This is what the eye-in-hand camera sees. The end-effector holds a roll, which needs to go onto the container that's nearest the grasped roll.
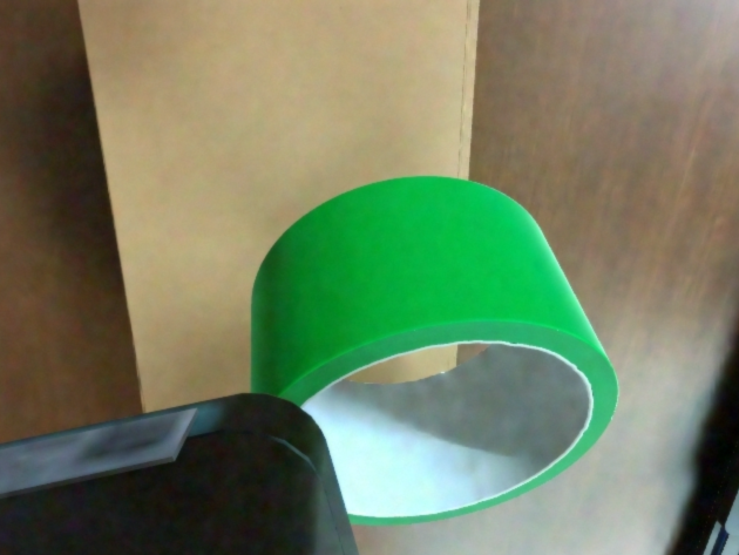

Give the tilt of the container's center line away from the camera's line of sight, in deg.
13

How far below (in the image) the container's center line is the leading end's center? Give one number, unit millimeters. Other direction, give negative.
+6.9

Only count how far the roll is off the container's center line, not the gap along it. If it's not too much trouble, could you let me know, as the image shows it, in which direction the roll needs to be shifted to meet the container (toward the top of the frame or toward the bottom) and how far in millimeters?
Toward the top of the frame, 6.9 mm

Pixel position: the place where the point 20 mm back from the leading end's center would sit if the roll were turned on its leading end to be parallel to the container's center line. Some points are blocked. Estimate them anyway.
(411, 329)

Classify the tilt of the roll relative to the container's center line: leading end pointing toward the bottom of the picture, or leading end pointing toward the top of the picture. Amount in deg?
27° up

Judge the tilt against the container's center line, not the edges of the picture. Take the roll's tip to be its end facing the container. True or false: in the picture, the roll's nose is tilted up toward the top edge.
True

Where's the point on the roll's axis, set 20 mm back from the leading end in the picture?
(416, 356)

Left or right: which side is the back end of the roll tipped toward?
Right

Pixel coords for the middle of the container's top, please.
(294, 244)

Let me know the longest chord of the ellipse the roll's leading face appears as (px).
302

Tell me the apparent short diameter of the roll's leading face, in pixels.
212

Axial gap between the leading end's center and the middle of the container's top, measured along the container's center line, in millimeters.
Hard to tell when looking along the axis: probably 40 to 64 mm. A look from the side would settle it.

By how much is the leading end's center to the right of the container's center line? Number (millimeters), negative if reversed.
+37.5

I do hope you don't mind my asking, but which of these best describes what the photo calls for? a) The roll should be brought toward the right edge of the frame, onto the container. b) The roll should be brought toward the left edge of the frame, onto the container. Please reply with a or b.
b

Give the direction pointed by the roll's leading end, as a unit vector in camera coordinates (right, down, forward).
[-0.14, -0.74, 0.65]

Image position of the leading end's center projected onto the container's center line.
(277, 285)

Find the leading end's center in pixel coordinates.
(404, 306)

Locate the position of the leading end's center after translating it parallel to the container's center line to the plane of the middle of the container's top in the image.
(390, 260)
